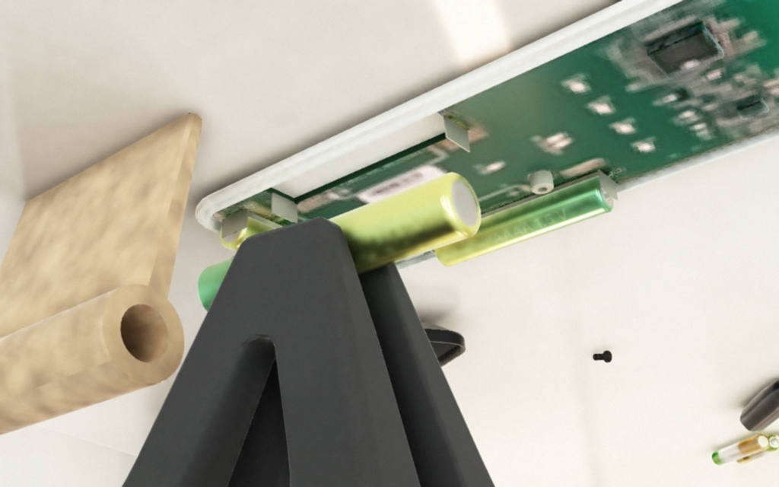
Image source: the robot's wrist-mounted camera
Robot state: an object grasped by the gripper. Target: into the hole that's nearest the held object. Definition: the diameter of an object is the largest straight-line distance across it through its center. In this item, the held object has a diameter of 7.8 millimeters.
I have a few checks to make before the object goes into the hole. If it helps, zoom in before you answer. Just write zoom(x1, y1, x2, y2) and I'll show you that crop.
zoom(70, 230, 290, 450)
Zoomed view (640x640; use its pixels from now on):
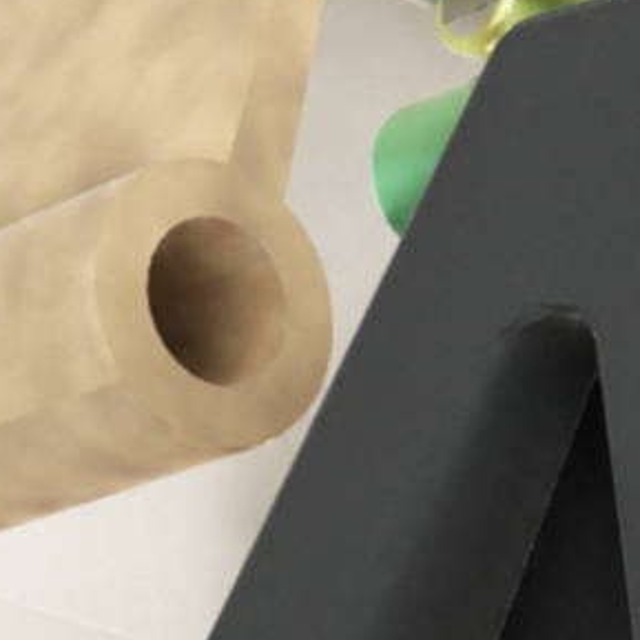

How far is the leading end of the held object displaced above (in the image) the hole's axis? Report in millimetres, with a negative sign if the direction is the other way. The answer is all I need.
1.7

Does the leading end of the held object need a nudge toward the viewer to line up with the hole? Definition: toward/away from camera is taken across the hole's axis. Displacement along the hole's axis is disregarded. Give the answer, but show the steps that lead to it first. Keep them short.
Leading end at (414, 188), hole at (218, 300)
Gap along the axis ≈ 17.6 mm
Pushed straight in, it lands at (174, 281)
Its miss has a component of 34.0 px toward the viewer
Scale that way ≈ 15.13 px/mm
Offset = 34.0 / 15.13 = 2.2 mm
So: No

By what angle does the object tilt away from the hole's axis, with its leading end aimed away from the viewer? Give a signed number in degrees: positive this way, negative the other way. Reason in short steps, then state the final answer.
If it were straight, the object would be seen about 47° from end-on
It's seen about 47° from end-on
Its rear end leans 47 - 47 = 0°
So: 0
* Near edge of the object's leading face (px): (359, 209)
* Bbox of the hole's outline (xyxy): [147, 216, 286, 386]
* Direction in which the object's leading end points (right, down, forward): [-0.80, 0.28, 0.53]
